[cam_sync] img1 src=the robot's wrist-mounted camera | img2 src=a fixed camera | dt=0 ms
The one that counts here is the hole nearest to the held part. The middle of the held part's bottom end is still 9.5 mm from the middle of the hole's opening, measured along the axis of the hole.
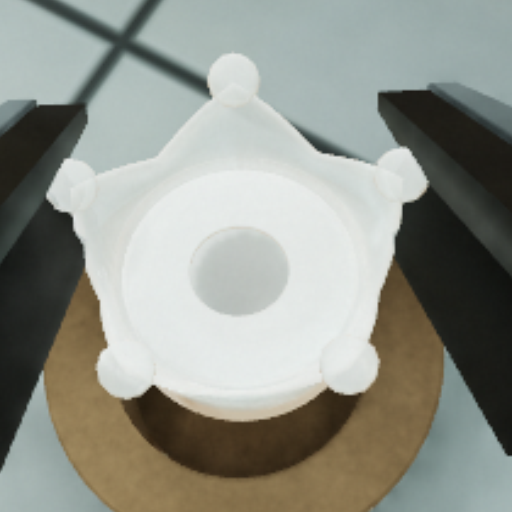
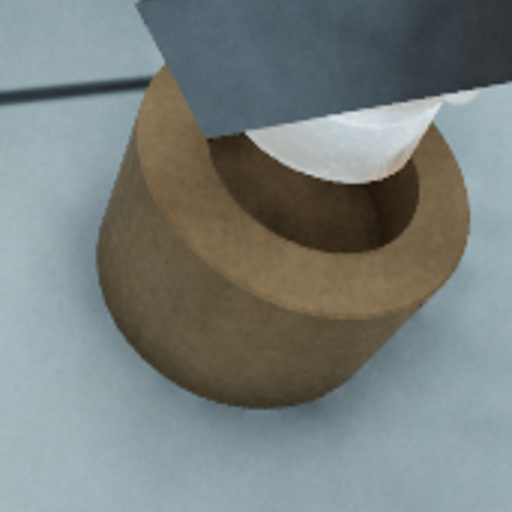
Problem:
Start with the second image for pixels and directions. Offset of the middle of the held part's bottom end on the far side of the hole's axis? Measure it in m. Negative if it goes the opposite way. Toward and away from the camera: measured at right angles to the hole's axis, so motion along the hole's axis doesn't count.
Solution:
0.0019
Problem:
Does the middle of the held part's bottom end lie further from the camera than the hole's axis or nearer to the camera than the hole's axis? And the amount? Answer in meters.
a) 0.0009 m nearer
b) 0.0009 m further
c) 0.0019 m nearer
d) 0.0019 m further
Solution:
d
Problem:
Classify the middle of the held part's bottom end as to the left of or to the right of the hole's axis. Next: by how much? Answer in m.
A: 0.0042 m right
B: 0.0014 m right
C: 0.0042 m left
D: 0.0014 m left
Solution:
C
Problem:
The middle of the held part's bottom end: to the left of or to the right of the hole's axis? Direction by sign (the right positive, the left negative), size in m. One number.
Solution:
-0.0042
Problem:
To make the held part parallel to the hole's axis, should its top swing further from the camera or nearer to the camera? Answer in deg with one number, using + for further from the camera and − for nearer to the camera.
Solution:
-4
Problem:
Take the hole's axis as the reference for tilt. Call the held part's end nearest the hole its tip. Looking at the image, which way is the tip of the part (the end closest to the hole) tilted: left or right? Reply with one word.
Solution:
right
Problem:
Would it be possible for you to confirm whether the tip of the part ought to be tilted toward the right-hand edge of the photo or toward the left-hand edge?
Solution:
It ought to be tilted toward the left-hand edge.
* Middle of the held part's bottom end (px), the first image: [242, 307]
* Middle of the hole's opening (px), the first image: [238, 346]
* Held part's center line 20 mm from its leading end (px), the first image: [237, 256]
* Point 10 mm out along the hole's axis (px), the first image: [232, 332]
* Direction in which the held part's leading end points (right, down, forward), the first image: [0.06, 0.35, 0.93]
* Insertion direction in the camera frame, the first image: [0.11, 0.27, 0.96]
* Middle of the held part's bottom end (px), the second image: [322, 108]
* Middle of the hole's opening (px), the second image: [319, 155]
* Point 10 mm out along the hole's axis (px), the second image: [339, 123]
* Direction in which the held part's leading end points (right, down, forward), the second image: [-0.39, 0.69, 0.61]
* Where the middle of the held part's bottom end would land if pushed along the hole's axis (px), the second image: [304, 138]
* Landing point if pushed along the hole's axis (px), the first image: [247, 322]
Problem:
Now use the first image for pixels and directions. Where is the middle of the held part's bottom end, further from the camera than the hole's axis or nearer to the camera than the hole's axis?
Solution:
Further
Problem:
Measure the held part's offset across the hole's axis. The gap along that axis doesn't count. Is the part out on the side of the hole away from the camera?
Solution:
Yes
